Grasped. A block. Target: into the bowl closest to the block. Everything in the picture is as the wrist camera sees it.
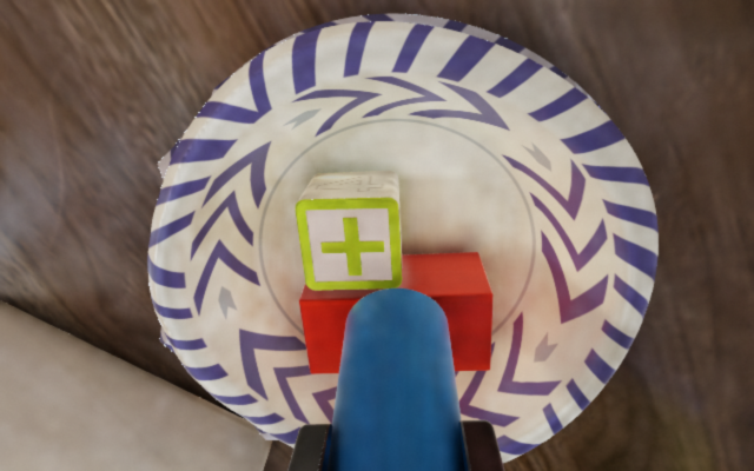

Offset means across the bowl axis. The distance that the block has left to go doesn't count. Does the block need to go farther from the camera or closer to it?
Closer to the camera, by 5.7 mm.
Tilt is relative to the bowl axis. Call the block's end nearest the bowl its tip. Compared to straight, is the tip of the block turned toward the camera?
Yes
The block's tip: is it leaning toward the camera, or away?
toward
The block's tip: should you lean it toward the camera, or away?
away
